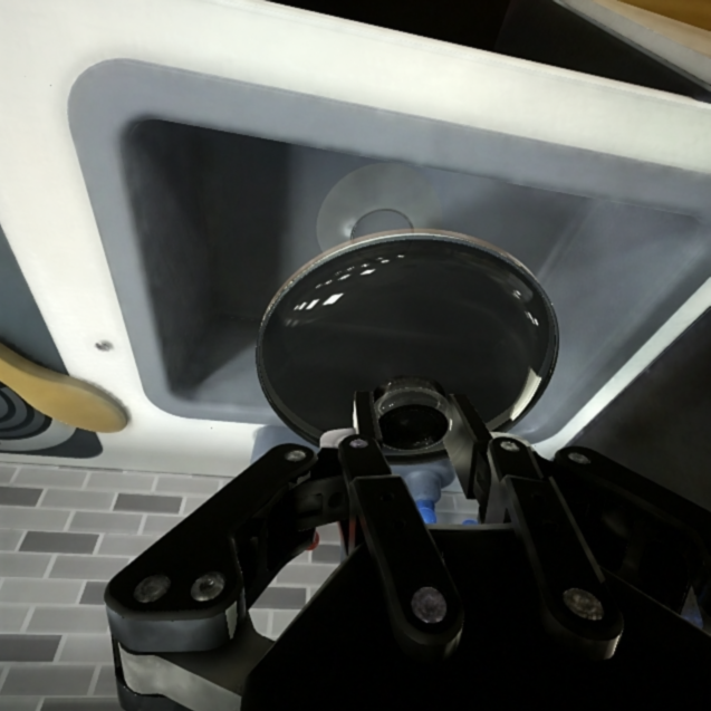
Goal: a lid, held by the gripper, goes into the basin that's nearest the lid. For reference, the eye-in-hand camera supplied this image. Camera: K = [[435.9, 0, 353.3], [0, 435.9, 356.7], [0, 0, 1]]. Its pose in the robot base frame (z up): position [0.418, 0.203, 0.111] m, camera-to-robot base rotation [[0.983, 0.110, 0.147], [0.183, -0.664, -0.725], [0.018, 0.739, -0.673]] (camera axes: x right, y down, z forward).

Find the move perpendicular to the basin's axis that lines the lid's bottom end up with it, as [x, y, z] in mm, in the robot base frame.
[1.8, -6.0, 0.0]
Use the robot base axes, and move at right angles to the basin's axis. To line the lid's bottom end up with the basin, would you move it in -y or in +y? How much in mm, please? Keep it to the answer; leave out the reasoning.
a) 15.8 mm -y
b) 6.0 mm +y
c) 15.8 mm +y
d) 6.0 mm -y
d
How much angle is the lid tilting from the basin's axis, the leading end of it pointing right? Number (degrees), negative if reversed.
0
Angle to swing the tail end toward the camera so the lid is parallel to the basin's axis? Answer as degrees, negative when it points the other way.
-5
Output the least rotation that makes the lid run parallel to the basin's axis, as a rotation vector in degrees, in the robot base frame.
[5, 2, 0]
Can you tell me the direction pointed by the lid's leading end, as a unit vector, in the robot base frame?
[0.03, -0.09, -1.00]
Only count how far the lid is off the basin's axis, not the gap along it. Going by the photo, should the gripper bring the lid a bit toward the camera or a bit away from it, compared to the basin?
A bit away from the camera, 6.3 mm.
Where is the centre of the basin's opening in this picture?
(398, 329)
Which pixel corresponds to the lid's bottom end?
(403, 363)
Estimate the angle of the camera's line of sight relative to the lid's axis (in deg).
44 degrees
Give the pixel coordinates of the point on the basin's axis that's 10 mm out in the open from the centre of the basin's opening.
(400, 344)
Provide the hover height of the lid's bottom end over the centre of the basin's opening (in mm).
27.1 mm
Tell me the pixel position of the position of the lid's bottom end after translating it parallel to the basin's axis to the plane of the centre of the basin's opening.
(398, 320)
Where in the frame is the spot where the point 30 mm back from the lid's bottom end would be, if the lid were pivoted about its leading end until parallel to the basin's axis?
(410, 421)
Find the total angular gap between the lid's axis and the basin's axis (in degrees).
5 degrees
